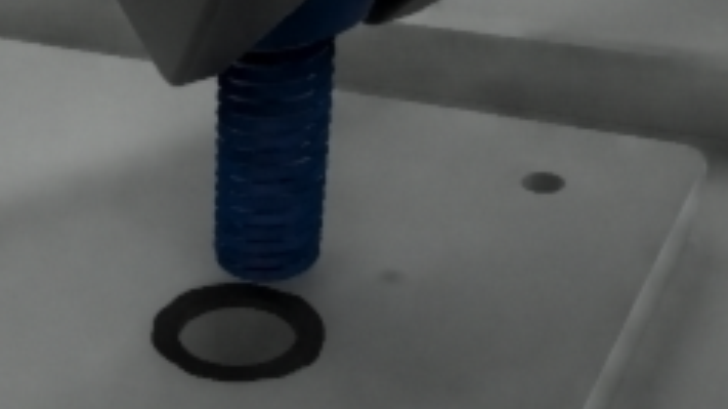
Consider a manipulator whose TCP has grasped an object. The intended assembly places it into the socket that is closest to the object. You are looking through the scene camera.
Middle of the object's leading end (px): x=266, y=253
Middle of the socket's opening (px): x=237, y=330
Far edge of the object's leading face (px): x=266, y=225
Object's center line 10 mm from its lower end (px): x=270, y=140
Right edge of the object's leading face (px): x=320, y=253
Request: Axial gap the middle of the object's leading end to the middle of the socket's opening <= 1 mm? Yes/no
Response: Yes
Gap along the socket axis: 0.5 mm
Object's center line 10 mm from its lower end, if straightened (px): x=270, y=140
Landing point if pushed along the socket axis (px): x=265, y=258
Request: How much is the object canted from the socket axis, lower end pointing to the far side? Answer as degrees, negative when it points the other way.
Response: 0
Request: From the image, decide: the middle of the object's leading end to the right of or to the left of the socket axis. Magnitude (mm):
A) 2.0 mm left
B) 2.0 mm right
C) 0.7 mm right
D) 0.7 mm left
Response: B
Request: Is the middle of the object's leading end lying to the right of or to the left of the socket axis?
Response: Right
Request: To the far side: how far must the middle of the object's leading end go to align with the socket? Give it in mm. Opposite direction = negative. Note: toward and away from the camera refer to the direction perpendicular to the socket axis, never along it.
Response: -9.9
